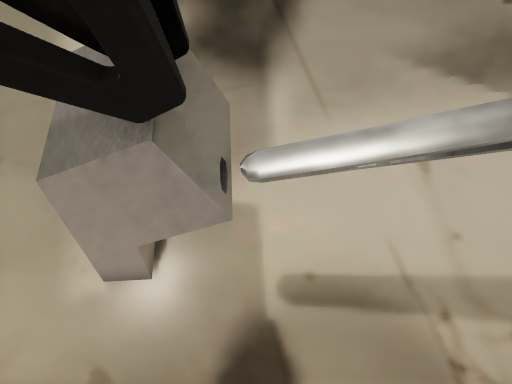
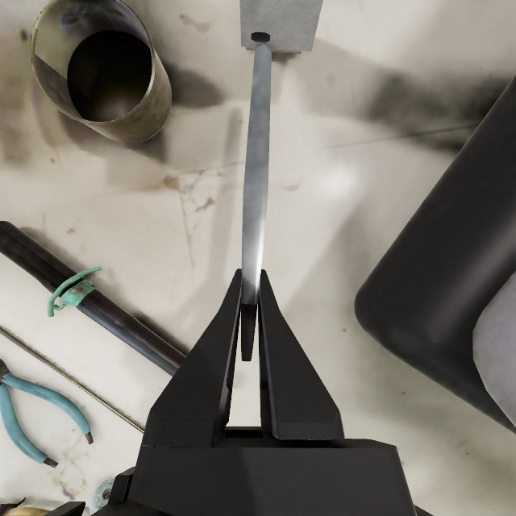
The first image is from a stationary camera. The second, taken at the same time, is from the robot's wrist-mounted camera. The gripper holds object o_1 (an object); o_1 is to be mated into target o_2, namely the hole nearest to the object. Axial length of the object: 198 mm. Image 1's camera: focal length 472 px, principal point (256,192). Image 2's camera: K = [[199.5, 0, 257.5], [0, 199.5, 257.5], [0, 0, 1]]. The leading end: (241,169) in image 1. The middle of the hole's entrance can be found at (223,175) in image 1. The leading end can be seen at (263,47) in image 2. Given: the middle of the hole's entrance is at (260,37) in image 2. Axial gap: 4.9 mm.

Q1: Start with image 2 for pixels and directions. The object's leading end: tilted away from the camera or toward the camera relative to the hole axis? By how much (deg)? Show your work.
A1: If it were straight, the object would be seen about 26° from end-on
It's seen about 38° from end-on
Its tail end leans 38 - 26 = 12° away from the camera, so its leading end points toward the camera
So: Toward, 12°

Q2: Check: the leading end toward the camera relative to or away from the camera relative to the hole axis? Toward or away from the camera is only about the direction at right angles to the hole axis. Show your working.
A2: Image 2: leading end at (263,47), hole at (260,37)
Image 1: leading end at (241,169), hole at (223,175)
Let g be the gap along the axis, d the offset away from image 2's camera, and s the offset to the right in image 2
s ≈ 2.3 mm
In image 2 it looks 4.3 mm out along the axis: 0.41 g + 0.91 d - 0.01 s = 4.3
In image 1 it looks 5.8 mm out along the axis: 0.93 g + 0.29 d + 0.24 s = 5.8
Solving: g = 4.8 mm, d = 2.6 mm
So: Away

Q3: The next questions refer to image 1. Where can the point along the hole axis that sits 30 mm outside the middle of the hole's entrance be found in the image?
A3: (316,146)

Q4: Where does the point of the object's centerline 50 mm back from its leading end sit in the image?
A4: (406,141)

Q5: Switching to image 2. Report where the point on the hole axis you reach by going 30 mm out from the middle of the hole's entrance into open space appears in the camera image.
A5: (258,67)

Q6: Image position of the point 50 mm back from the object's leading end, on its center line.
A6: (259,116)

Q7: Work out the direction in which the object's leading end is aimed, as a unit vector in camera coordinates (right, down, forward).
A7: [0.05, -0.99, 0.09]

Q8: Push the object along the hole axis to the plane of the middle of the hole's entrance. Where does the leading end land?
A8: (263,42)

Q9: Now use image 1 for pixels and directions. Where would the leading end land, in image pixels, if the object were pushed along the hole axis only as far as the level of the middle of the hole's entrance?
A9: (227,173)

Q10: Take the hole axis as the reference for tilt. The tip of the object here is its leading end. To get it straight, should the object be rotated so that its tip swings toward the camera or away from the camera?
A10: Away from the camera

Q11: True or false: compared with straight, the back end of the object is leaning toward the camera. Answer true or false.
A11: false
